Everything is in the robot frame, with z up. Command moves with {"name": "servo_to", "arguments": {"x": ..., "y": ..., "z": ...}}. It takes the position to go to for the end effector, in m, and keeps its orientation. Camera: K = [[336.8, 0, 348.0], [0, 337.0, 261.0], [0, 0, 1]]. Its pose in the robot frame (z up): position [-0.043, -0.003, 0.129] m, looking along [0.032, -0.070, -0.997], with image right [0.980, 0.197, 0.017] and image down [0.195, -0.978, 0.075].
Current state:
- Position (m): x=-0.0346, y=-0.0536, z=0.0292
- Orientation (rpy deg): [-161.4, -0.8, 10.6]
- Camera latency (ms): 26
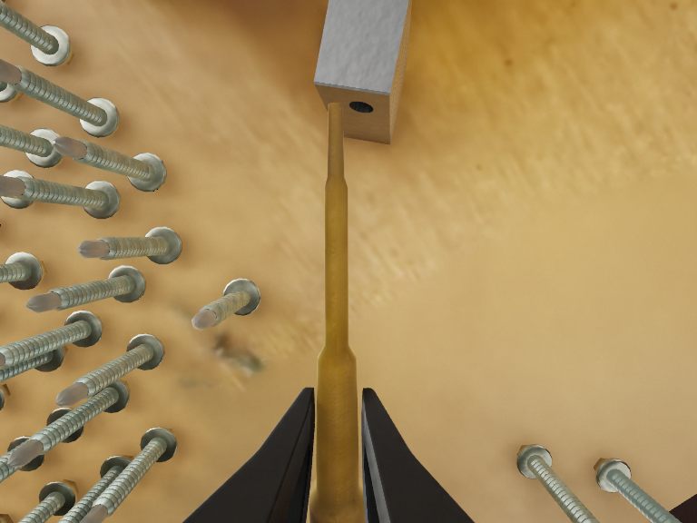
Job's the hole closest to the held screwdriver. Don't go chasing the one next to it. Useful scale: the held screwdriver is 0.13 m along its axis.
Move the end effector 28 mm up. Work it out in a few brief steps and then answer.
Now at x=-0.0346, y=-0.0536, z=0.0292
Move by x=0.0000, y=0.0000, z=0.0280
x: -0.0346 + 0.0000 = -0.0346
y: -0.0536 + 0.0000 = -0.0536
z: 0.0292 + 0.0280 = 0.0572
Final answer: {"name": "servo_to", "arguments": {"x": -0.0346, "y": -0.0536, "z": 0.0572}}
